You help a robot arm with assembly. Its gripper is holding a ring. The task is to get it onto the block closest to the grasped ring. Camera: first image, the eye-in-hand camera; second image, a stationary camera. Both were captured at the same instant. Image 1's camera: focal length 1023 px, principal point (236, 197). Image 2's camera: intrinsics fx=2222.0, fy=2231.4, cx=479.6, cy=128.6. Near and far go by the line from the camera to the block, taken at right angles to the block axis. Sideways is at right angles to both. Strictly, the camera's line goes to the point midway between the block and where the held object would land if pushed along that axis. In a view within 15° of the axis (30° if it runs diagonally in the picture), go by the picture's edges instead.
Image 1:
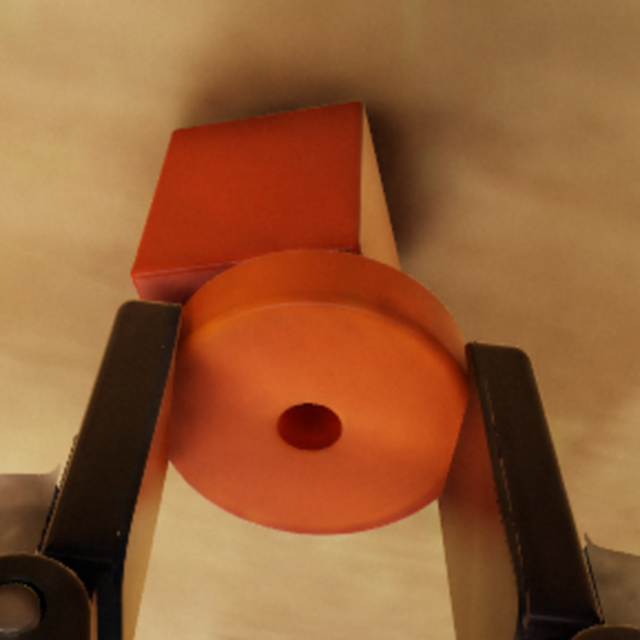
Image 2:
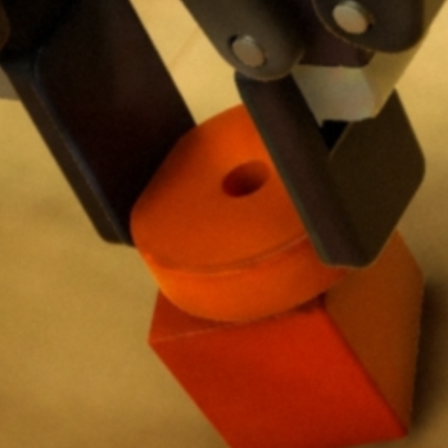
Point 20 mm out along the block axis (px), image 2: (186, 148)
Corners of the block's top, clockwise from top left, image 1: (124, 276), (359, 243), (407, 436), (201, 456)
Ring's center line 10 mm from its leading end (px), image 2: (248, 179)
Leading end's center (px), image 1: (315, 370)

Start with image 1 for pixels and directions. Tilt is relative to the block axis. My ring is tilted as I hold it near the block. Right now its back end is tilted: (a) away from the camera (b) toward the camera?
b

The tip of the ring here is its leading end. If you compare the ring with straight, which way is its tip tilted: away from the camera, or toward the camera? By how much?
Away from the camera, 5 degrees
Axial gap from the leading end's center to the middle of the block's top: 1.8 mm

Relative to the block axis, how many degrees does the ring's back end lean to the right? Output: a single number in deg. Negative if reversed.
1

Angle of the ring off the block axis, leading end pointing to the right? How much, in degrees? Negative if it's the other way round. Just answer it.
-1
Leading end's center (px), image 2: (274, 228)
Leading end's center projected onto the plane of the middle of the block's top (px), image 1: (316, 360)
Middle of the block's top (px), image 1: (272, 360)
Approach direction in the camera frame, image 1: [0.10, -0.59, 0.80]
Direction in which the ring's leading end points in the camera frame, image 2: [0.31, 0.72, 0.62]
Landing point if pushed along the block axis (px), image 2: (279, 235)
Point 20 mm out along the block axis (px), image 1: (258, 492)
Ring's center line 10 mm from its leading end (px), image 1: (313, 429)
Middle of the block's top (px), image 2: (246, 238)

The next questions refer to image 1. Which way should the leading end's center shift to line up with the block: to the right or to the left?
Left

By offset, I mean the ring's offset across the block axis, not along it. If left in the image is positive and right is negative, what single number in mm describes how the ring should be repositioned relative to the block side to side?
+5.4 mm
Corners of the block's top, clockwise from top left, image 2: (177, 174), (345, 136), (322, 308), (143, 343)

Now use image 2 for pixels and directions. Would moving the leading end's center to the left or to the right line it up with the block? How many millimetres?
Left, 4.1 mm

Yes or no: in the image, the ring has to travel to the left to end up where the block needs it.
Yes
